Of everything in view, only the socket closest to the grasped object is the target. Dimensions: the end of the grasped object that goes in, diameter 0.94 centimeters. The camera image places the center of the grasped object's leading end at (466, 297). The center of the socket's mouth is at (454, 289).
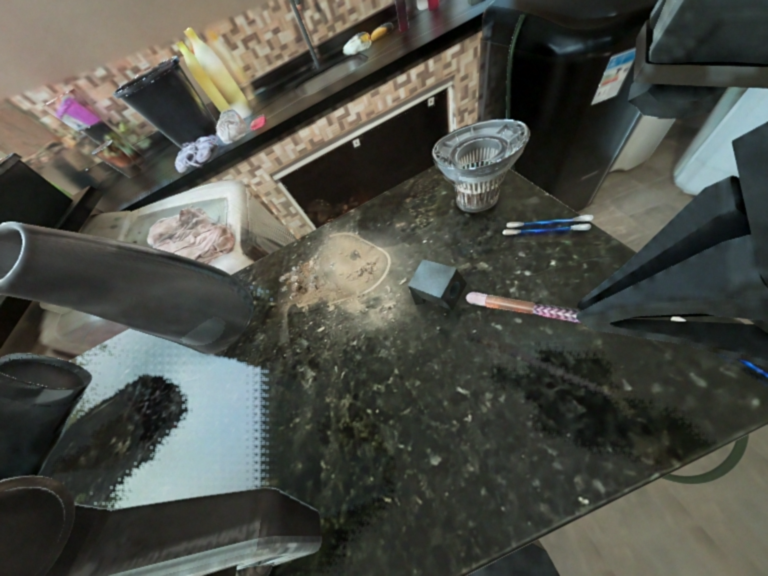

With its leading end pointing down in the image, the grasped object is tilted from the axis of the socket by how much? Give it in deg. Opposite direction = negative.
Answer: +9

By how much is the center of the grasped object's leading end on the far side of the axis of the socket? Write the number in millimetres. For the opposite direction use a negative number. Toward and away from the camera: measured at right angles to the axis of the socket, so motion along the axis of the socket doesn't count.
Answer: -1

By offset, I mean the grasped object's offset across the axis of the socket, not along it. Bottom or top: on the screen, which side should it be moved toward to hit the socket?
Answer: top

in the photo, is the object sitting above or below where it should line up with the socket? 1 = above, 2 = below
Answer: 2

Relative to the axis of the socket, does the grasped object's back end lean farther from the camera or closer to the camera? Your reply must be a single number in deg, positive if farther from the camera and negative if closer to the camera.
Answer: +7

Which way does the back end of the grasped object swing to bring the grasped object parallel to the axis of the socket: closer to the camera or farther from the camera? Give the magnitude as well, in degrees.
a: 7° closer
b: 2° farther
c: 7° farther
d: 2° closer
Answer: a
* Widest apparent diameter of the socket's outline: 17 px
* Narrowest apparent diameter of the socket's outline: 9 px
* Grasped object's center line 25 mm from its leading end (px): (500, 302)
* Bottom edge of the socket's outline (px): (451, 298)
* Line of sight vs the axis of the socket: 61°
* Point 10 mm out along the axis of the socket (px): (465, 293)
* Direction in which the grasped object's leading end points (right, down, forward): [-0.77, -0.14, 0.62]
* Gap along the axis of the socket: 13 mm
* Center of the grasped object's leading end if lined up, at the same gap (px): (468, 294)
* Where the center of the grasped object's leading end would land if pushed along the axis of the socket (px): (452, 292)
